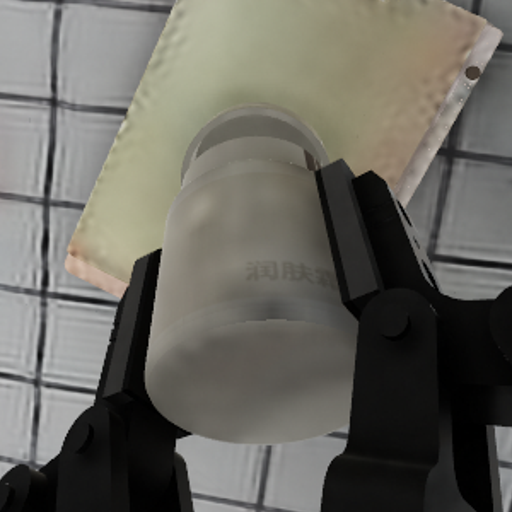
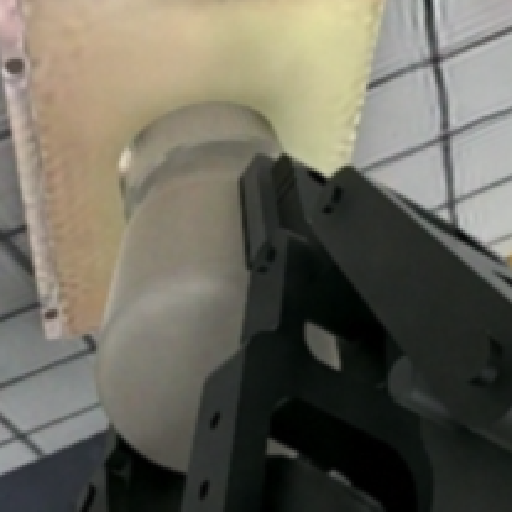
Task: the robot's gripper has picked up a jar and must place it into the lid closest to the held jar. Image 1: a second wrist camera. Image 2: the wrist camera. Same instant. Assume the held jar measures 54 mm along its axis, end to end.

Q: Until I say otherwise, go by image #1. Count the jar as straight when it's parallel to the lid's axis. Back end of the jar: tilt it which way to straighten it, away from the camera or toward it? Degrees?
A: Toward the camera, 24°
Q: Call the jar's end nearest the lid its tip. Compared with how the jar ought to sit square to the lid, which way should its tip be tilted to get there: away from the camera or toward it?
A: Away from the camera
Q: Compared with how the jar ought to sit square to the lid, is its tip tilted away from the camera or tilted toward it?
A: Toward it
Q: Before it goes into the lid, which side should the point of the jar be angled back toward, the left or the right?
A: It should be angled back toward the right.
